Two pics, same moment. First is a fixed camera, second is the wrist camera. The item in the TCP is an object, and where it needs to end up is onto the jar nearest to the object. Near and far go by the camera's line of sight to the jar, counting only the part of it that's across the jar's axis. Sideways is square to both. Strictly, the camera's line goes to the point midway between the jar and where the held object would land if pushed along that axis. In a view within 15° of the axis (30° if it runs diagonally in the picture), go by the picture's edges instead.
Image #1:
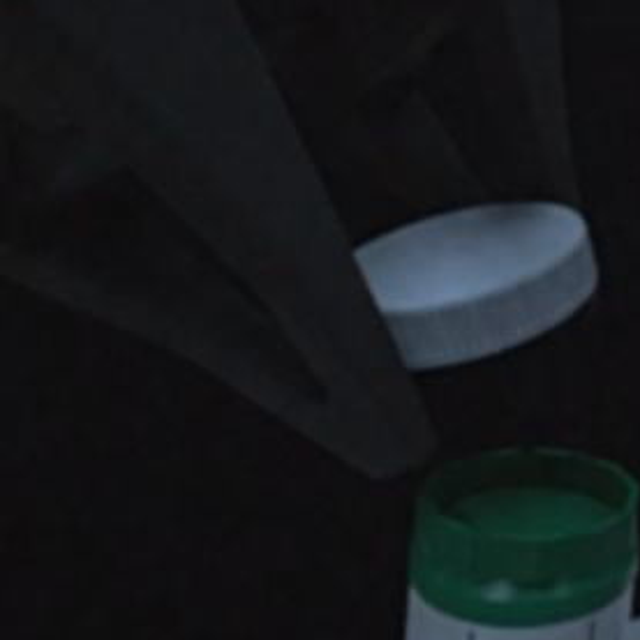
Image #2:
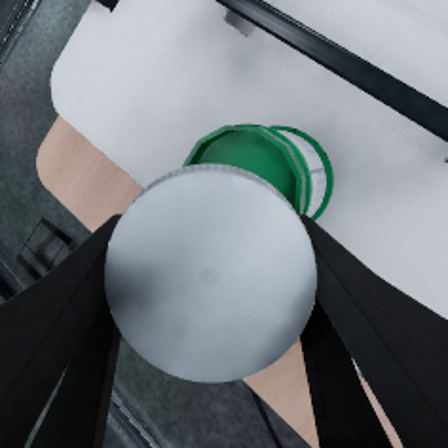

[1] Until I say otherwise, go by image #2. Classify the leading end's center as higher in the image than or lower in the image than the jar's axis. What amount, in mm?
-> lower, 13.0 mm
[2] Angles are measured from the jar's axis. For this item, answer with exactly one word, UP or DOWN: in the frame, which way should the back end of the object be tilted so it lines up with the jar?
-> UP
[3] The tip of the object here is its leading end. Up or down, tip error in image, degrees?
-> Up 13°
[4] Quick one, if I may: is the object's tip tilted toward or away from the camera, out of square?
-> Away
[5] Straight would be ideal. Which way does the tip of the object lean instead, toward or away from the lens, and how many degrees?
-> Away from the lens, 17°
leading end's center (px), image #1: (472, 300)
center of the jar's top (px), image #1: (532, 488)
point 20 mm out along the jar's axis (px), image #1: (543, 369)
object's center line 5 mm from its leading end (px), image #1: (464, 272)
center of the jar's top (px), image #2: (237, 188)
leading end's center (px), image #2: (210, 261)
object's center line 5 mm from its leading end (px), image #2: (209, 270)
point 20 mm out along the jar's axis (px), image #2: (210, 195)
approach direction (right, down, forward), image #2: [0.39, 0.08, 0.92]
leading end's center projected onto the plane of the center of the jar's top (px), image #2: (250, 237)
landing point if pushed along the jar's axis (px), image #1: (457, 476)
